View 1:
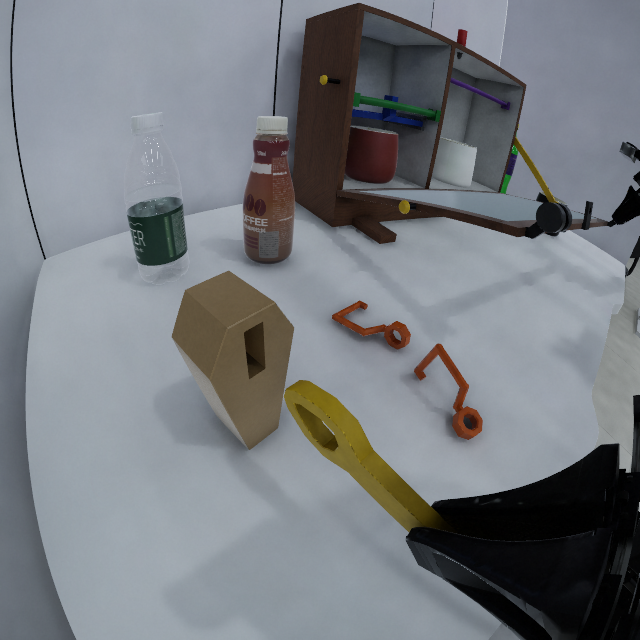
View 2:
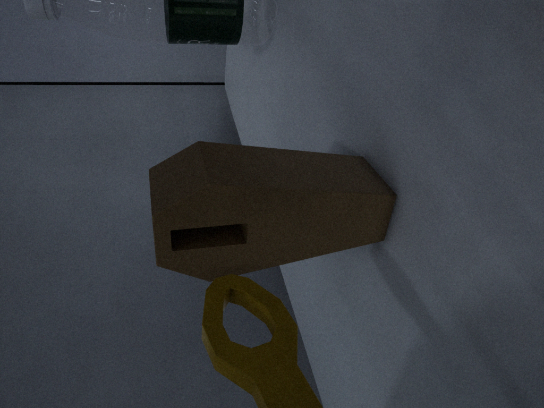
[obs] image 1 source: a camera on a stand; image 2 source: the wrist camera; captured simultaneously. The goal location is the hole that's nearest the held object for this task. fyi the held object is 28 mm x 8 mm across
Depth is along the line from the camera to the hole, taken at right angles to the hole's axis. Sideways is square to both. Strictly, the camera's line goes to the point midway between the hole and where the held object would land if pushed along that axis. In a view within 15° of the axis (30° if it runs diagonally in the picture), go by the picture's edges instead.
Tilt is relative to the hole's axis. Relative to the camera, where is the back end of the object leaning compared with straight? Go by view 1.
Away from the camera
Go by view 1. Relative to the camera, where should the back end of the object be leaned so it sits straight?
Toward the camera
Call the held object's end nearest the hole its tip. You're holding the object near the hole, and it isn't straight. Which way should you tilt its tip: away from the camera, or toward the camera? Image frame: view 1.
away
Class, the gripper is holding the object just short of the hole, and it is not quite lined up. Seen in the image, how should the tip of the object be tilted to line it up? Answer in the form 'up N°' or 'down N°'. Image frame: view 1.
down 9°
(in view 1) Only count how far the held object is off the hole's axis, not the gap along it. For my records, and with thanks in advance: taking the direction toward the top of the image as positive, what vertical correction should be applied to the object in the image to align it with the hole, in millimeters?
+2 mm
